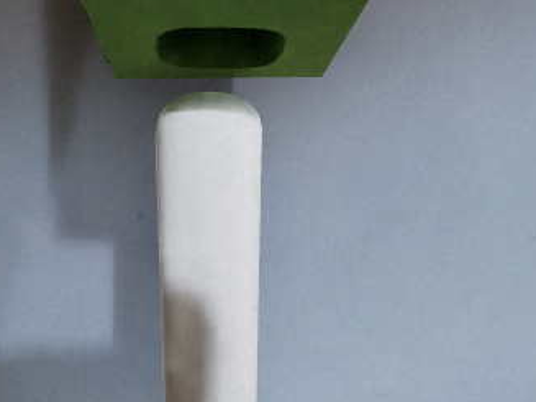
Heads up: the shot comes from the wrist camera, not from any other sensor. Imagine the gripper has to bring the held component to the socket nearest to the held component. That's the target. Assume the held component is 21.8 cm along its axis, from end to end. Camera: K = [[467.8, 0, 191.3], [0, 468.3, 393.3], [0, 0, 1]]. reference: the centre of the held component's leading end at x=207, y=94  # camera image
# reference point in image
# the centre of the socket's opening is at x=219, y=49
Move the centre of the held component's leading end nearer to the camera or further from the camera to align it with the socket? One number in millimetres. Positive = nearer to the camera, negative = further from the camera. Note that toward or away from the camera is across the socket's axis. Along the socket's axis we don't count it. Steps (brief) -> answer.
Leading end at x=207, y=94, socket at x=219, y=49
Gap along the axis ≈ 2.7 mm
Pushed straight in, it lands at x=207, y=77
Its miss has a component of 27.6 px further from the camera
Scale that way ≈ 2.51 px/mm
Offset = 27.6 / 2.51 = 11.0 mm
Answer: +11.0
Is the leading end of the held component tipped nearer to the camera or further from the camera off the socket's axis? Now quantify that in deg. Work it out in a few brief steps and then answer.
Leading end at x=207, y=94
50 mm back along its center line: x=209, y=359
If it were straight, that would be at x=206, y=360
The difference has a component of 0.6 px further from the camera
At about 0.84 px/mm, that's 0.6 / 0.84 = 0.7 mm
Its tail end leans asin(0.7 / 50) = 1° that way, so its leading end points nearer to the camera
Answer: Nearer, 1°
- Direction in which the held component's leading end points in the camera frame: [-0.01, -0.97, -0.26]
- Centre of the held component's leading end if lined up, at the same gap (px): x=219, y=69
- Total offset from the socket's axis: 11.2 mm
